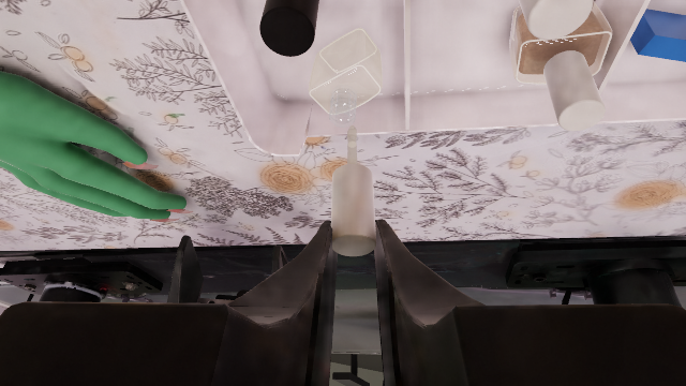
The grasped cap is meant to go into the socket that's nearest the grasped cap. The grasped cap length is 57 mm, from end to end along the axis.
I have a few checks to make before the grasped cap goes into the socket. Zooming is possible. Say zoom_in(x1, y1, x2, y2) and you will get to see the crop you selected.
zoom_in(290, 100, 400, 210)
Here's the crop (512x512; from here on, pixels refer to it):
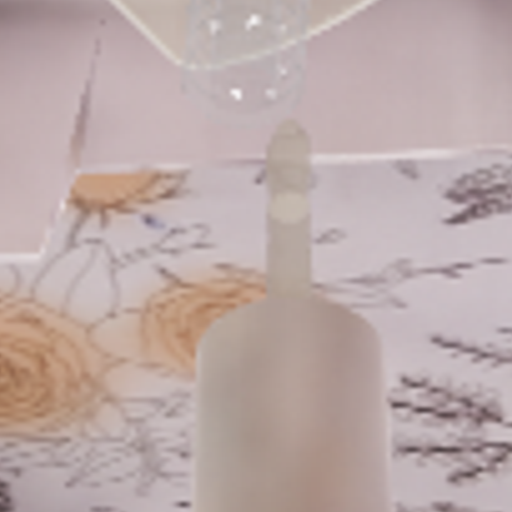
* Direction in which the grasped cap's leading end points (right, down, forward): [0.00, -0.80, 0.60]
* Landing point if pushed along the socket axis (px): [290, 90]
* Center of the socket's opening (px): [242, 90]
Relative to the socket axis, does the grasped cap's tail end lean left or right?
Right
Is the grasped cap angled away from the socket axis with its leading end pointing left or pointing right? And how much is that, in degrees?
Left, 3°
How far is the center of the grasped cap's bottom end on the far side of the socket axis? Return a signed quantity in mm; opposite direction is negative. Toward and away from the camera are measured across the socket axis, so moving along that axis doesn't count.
-0.5
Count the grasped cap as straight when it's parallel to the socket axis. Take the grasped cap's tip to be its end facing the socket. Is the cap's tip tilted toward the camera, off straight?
No.
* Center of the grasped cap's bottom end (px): [287, 127]
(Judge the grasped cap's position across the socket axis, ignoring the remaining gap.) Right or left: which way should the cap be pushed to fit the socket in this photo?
It should be pushed to the left.
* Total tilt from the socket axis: 5°
